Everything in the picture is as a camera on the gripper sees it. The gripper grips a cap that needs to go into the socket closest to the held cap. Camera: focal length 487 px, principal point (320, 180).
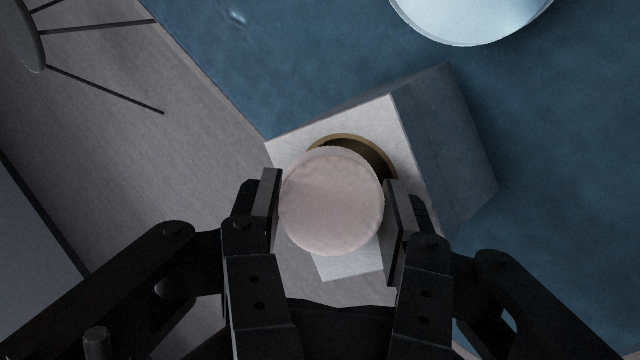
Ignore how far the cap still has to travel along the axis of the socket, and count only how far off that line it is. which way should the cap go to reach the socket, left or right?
right
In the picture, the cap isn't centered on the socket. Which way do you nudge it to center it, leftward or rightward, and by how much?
Rightward, 3.5 mm
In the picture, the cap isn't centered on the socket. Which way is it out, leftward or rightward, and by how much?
Leftward, 3.5 mm
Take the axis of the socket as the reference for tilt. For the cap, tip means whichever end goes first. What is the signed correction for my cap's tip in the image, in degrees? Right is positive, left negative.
23°
